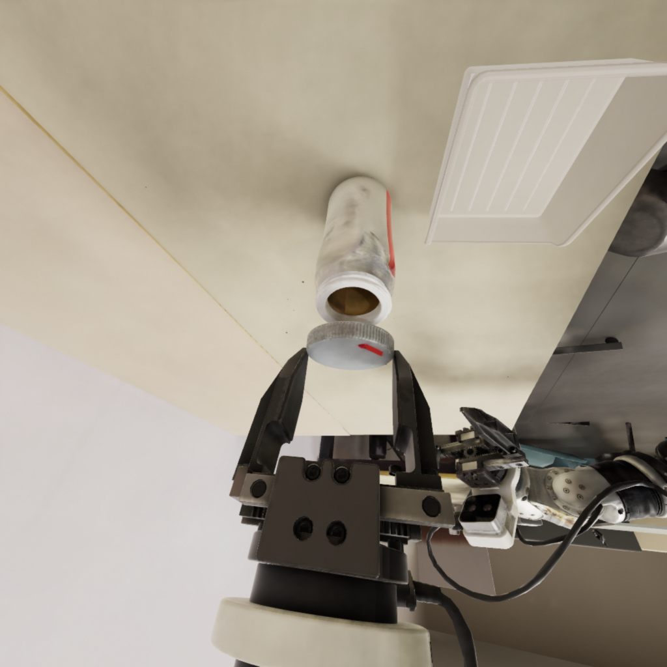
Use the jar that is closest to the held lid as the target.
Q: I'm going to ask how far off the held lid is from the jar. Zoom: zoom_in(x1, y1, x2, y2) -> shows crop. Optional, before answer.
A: zoom_in(280, 260, 410, 390)
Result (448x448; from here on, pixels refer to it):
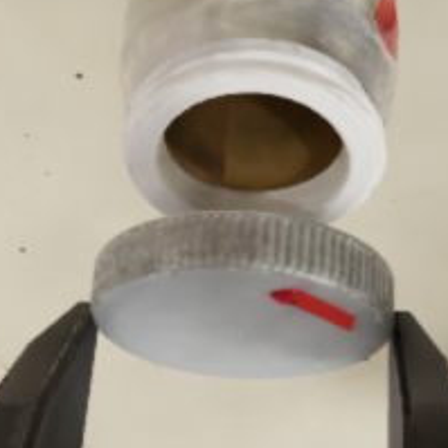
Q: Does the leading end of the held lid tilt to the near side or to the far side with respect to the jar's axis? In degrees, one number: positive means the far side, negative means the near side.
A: -9
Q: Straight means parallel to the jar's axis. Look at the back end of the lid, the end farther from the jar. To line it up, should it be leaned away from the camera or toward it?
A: Toward it
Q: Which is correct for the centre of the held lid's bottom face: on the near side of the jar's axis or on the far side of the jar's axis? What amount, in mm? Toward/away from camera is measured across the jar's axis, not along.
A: Far side, 11.4 mm
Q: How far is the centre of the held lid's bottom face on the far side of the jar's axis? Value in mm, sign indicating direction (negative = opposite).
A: 11.4
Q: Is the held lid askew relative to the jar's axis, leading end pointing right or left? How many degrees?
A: Left, 1 degree
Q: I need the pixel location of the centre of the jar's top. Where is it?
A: [250, 167]
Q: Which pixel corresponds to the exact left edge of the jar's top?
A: [122, 158]
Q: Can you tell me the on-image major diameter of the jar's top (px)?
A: 255 px
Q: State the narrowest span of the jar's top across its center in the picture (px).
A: 169 px
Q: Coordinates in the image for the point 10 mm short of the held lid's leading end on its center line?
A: [239, 336]
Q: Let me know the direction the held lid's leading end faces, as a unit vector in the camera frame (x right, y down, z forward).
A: [0.08, -0.89, 0.45]
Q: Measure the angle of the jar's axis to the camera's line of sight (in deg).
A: 49 degrees
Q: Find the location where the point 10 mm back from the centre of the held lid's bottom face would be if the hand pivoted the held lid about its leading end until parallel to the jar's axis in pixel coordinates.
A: [238, 332]
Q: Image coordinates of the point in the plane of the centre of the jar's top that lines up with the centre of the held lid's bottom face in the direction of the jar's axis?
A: [247, 208]
